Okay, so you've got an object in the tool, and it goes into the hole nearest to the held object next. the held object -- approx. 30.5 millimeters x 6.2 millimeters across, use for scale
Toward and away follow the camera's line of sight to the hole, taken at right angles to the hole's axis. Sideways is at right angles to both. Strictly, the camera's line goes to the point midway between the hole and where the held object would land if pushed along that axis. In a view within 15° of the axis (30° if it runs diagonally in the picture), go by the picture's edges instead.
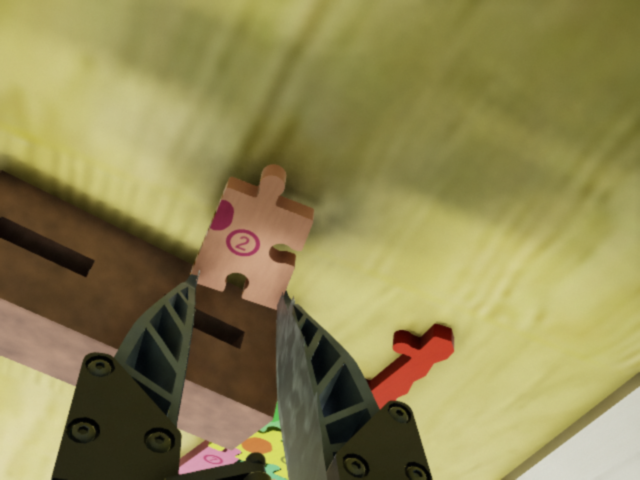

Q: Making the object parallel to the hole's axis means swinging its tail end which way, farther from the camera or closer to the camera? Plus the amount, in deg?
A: closer, 7°
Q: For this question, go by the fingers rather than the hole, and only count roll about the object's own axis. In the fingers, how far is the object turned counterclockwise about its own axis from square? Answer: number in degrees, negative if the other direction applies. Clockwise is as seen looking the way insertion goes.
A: -6
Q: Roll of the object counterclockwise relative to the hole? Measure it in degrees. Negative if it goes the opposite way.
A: 1
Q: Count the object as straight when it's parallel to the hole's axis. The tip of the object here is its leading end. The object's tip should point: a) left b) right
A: a
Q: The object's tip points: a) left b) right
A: b
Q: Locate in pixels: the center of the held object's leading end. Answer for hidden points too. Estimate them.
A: x=234, y=289
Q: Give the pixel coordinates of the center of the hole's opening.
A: x=202, y=321
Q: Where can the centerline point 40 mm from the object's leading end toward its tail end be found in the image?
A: x=278, y=196
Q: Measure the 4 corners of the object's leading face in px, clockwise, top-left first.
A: x=191, y=268, x=279, y=297, x=277, y=310, x=187, y=280
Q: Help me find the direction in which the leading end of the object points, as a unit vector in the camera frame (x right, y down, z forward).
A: [-0.39, 0.72, 0.57]
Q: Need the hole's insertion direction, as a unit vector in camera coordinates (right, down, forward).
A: [-0.52, 0.53, 0.66]
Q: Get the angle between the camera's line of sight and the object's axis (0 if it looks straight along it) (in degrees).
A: 48°
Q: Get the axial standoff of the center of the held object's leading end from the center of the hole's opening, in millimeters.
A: 24.1 mm
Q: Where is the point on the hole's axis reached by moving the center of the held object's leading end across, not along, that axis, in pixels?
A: x=232, y=288
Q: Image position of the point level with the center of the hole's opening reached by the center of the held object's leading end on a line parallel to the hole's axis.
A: x=204, y=322
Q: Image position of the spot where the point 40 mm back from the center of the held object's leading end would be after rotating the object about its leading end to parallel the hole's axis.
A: x=295, y=221
